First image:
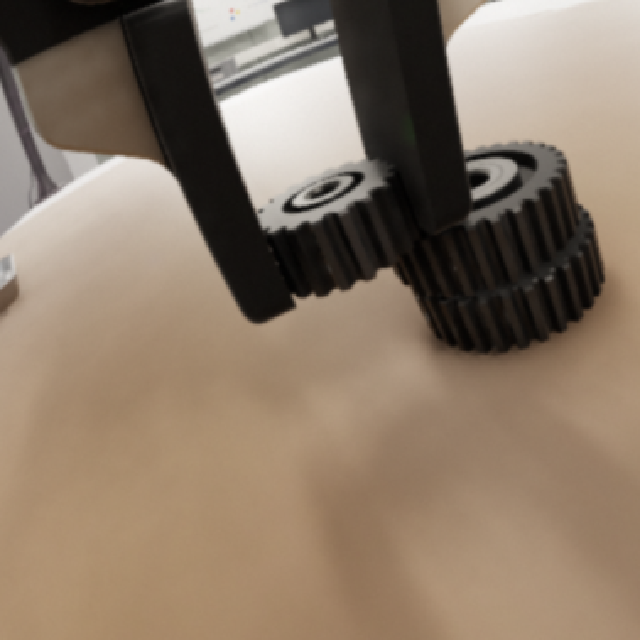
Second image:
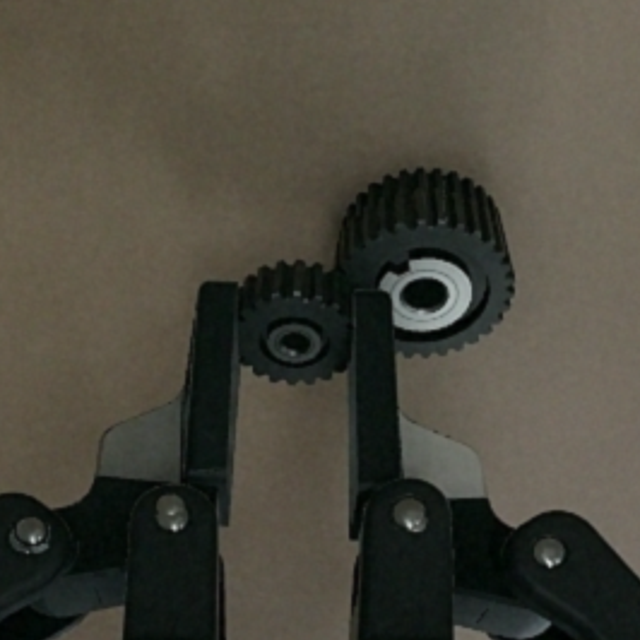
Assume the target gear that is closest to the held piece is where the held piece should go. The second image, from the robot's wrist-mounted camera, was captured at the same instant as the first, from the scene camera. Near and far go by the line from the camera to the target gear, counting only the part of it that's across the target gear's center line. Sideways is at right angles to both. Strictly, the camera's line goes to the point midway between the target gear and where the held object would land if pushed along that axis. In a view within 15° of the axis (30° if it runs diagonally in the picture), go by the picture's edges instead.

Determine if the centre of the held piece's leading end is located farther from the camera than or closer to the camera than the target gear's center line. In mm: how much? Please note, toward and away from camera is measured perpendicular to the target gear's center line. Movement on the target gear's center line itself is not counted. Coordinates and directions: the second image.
Farther, 2 mm
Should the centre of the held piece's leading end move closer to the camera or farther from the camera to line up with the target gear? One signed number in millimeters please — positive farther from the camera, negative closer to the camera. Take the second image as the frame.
-2
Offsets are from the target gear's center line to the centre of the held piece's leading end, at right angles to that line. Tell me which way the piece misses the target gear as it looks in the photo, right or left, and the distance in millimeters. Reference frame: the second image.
Left, 22 millimeters
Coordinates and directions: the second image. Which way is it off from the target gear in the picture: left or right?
Left
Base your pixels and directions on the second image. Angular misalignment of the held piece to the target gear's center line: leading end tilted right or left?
Left
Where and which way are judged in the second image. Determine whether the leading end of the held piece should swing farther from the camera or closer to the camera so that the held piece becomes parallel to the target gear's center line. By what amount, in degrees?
0°
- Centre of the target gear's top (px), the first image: [466, 180]
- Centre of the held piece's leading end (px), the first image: [348, 252]
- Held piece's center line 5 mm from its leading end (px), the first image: [335, 220]
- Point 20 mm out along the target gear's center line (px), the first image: [427, 61]
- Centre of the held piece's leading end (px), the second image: [297, 306]
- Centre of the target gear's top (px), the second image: [424, 296]
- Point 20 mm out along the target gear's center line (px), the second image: [430, 377]
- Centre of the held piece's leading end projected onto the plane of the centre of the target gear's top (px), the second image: [297, 305]
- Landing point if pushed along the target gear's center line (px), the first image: [349, 254]
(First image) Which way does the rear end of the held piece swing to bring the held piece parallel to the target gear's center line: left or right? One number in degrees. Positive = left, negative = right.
1
